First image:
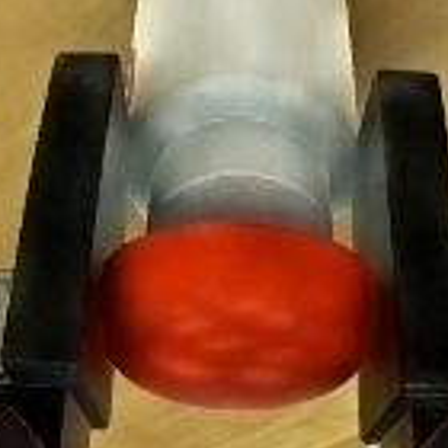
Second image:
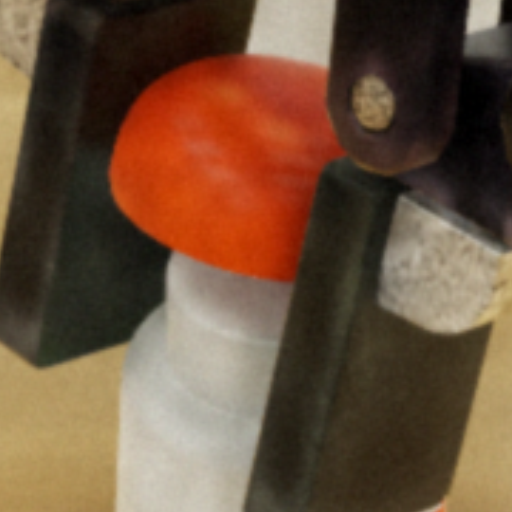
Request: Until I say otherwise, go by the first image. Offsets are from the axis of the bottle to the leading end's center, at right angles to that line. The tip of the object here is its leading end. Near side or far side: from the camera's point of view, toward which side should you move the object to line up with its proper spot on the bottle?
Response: Far side
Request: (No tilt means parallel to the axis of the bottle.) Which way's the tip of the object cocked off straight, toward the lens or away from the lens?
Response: Toward
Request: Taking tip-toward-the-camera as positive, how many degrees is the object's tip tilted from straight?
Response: 14 degrees
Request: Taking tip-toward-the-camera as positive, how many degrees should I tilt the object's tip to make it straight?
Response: -14 degrees
